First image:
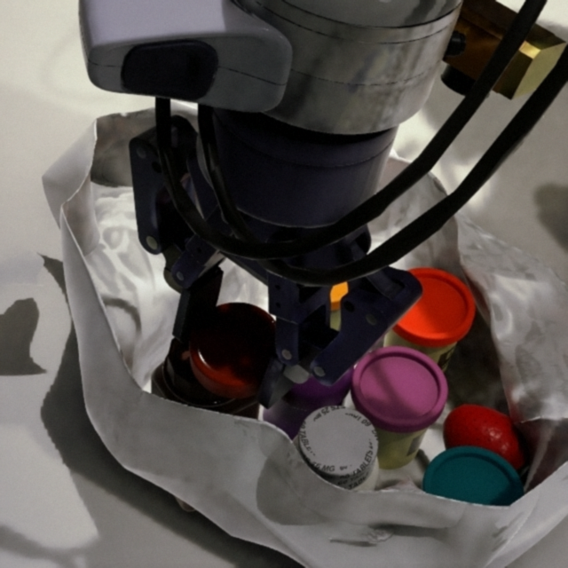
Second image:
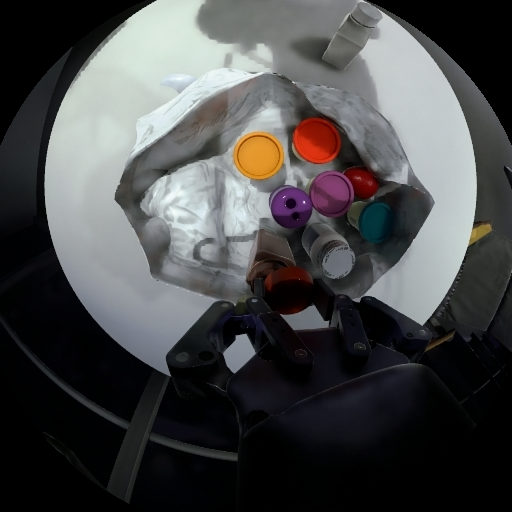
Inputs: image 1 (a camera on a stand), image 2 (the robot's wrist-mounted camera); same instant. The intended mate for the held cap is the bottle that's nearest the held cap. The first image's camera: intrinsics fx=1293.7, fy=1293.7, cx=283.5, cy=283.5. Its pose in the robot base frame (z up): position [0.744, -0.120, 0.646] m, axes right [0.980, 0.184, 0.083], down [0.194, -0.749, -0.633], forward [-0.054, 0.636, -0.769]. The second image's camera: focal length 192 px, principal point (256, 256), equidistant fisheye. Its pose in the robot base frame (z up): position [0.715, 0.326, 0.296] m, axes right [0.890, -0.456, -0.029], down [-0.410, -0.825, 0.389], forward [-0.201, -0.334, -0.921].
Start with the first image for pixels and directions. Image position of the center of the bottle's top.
(207, 354)
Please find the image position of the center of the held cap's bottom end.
(236, 356)
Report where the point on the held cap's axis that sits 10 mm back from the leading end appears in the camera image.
(236, 346)
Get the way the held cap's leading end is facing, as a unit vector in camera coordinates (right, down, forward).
[-0.01, 0.50, 0.87]
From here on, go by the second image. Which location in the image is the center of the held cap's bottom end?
(288, 286)
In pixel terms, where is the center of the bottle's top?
(271, 286)
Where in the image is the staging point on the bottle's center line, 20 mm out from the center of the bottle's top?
(272, 299)
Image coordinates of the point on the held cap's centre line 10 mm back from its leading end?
(289, 294)
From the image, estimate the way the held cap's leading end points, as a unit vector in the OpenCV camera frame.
[-0.01, -0.54, 0.84]
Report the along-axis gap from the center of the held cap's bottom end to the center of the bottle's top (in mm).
7 mm
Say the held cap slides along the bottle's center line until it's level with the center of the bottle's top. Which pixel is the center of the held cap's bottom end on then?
(287, 282)
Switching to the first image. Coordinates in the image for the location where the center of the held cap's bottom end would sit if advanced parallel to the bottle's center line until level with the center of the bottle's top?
(236, 364)
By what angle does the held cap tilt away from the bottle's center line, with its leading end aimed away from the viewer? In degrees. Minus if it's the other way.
+10
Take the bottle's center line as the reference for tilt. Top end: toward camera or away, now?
toward
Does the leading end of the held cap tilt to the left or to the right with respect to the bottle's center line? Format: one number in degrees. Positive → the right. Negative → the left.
+4
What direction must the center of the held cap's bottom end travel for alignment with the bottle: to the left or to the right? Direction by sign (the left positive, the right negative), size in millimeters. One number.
+14
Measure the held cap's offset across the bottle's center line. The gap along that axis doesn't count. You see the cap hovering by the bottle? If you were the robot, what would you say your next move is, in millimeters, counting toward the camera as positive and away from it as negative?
-5 mm
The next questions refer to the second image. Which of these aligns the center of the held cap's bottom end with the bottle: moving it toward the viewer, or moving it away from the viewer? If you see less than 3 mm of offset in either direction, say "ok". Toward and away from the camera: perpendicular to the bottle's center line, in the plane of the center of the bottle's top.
ok
